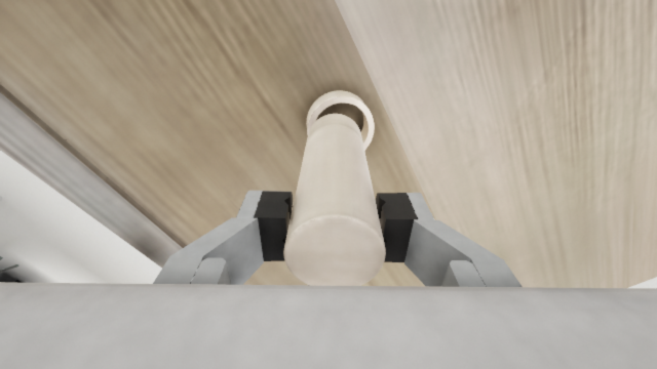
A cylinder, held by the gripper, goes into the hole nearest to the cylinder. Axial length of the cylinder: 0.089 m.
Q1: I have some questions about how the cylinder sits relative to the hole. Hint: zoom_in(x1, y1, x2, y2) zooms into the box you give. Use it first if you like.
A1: zoom_in(190, 10, 470, 290)
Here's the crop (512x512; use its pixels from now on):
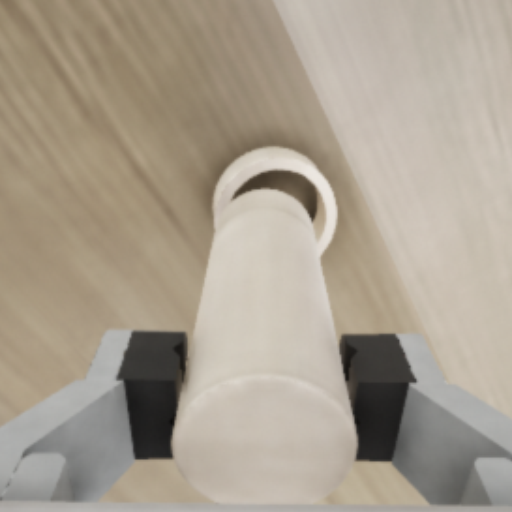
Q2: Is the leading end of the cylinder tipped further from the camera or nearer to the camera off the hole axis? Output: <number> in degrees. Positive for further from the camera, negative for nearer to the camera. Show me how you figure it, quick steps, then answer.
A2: If it were straight, the cylinder would be seen about 23° from end-on
It's seen about 22° from end-on
Its tail end leans 23 - 22 = 1° nearer to the camera, so its leading end points further from the camera
So: 1
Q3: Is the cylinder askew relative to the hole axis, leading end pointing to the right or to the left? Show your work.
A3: Leading end at [264, 236]
50 mm back along its center line: [265, 322]
If it were straight, that would be at [288, 322]
The difference has a component of 21.9 px to the left
At about 4.57 px/mm, that's 21.9 / 4.57 = 4.8 mm
Its tail end leans asin(4.8 / 50) = 6° that way, so its leading end points to the right
So: right
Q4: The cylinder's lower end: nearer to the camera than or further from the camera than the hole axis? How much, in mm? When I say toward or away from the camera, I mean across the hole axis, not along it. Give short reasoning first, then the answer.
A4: Leading end at [264, 236], hole at [276, 220]
Gap along the axis ≈ 15.1 mm
Pushed straight in, it lands at [259, 219]
Its miss has a component of 7.0 px nearer to the camera
Scale that way ≈ 2.91 px/mm
Offset = 7.0 / 2.91 = 2.4 mm
So: 2.4 mm nearer
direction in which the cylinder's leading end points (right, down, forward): [0.01, -0.51, 0.86]
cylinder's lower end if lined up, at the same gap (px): [282, 238]
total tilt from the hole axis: 6°
